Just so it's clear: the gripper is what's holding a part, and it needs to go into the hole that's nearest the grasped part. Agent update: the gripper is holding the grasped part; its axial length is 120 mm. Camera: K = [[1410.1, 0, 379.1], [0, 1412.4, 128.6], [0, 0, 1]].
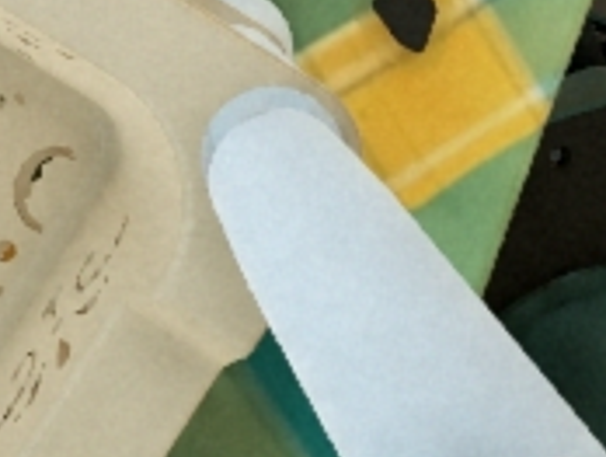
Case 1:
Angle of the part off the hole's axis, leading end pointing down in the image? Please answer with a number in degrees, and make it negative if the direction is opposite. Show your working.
Leading end at [274, 170]
50 mm back along its center line: [452, 435]
If it were straight, that would be at [317, 274]
The difference has a component of 179.4 px down in the image
At about 12.54 px/mm, that's 179.4 / 12.54 = 14.3 mm
Its back end leans asin(14.3 / 50) = 17° that way, so its leading end points up in the image
=> -17
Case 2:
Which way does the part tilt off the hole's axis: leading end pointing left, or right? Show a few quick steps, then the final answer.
Leading end at [274, 170]
50 mm back along its center line: [452, 435]
If it were straight, that would be at [317, 274]
The difference has a component of 141.5 px right
At about 12.77 px/mm, that's 141.5 / 12.77 = 11.1 mm
Its back end leans asin(11.1 / 50) = 13° that way, so its leading end points left
=> Left
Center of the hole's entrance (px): [273, 158]
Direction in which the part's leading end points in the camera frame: [-0.35, -0.40, 0.85]
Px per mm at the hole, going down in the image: 8.7
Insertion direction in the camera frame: [-0.14, -0.13, 0.98]
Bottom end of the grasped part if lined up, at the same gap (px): [276, 165]
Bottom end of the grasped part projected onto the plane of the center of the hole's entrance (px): [271, 163]
